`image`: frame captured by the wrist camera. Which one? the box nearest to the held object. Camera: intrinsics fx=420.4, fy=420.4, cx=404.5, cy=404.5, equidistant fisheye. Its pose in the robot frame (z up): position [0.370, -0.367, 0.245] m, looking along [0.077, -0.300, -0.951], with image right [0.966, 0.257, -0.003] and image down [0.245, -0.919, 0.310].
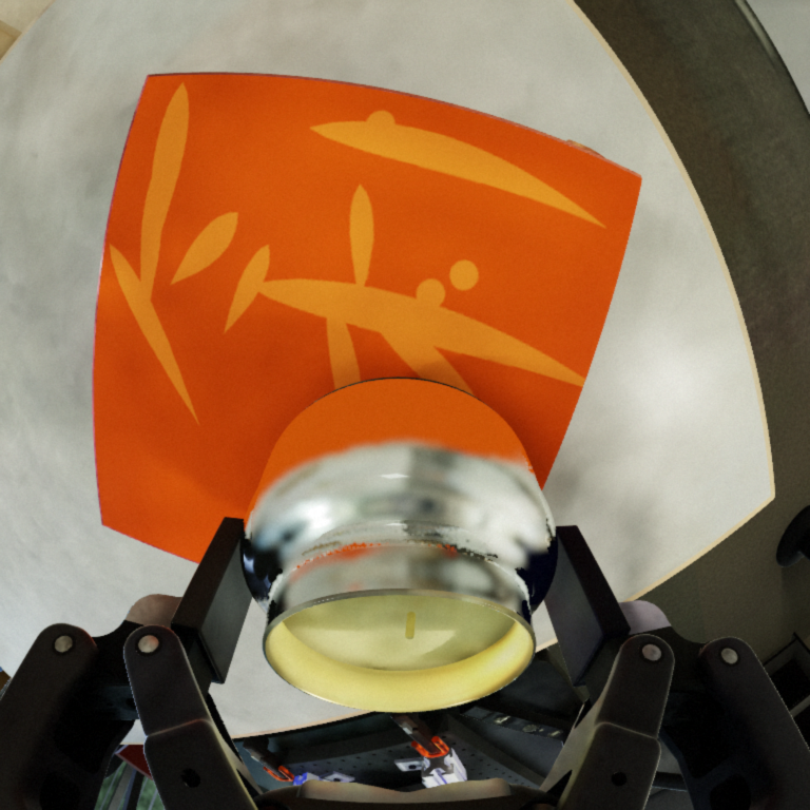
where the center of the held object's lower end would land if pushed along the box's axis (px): [399, 455]
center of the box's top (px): [440, 408]

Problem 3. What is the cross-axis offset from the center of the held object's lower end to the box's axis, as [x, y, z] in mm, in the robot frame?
[9.4, 21.7, 0.0]

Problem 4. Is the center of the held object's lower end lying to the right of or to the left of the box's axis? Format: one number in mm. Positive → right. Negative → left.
-16.2

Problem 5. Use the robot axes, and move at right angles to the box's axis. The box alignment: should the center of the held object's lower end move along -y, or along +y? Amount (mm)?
+y, 21.7 mm
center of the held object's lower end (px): [398, 490]
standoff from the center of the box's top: 26.2 mm
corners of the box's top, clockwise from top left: [379, 84], [645, 176], [474, 630], [270, 589]

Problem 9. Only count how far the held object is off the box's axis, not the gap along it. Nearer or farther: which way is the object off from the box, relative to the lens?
Farther
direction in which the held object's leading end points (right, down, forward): [-0.01, -0.47, 0.88]

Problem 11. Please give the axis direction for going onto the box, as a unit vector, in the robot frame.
[0.00, 0.00, -1.00]
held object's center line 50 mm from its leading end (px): [399, 628]

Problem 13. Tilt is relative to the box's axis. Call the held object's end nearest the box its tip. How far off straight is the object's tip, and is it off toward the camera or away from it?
10°, toward the camera

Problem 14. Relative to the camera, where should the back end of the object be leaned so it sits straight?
Toward the camera
